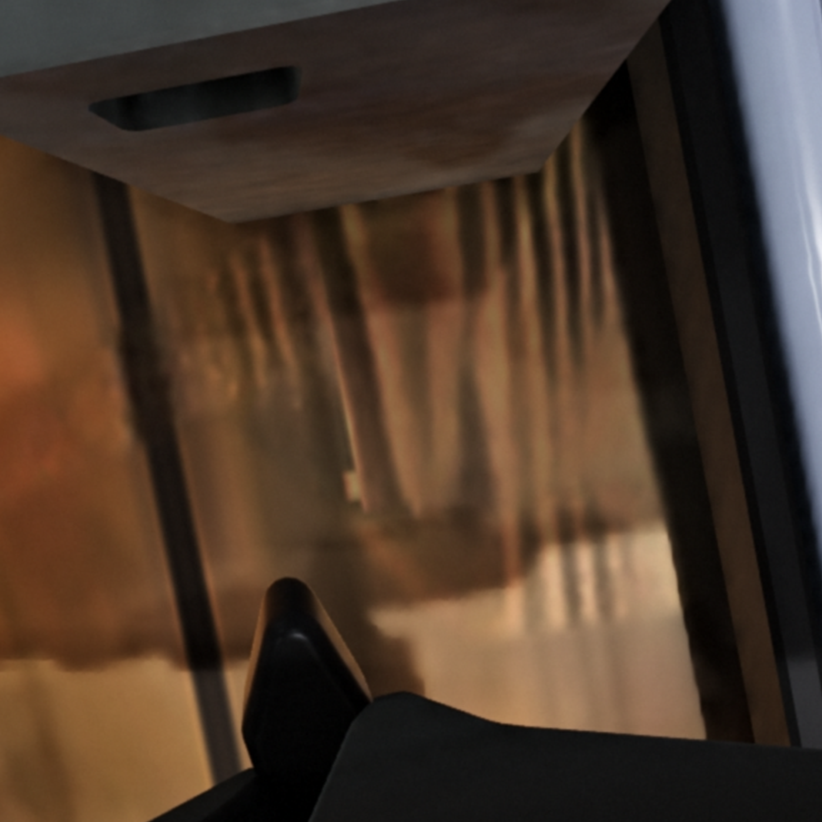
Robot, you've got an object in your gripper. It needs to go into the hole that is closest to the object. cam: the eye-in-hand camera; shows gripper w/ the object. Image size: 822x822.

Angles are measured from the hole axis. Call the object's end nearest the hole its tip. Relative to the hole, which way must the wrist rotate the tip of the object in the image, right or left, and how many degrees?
Right, 3 degrees
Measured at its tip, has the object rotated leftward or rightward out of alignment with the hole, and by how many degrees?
Leftward, 3°
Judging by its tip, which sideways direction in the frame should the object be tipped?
Right
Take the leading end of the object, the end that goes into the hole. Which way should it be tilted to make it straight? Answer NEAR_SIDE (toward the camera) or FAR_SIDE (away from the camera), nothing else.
FAR_SIDE
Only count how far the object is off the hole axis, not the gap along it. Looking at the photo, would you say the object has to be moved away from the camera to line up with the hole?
Yes
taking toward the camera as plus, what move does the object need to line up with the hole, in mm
-4.2 mm
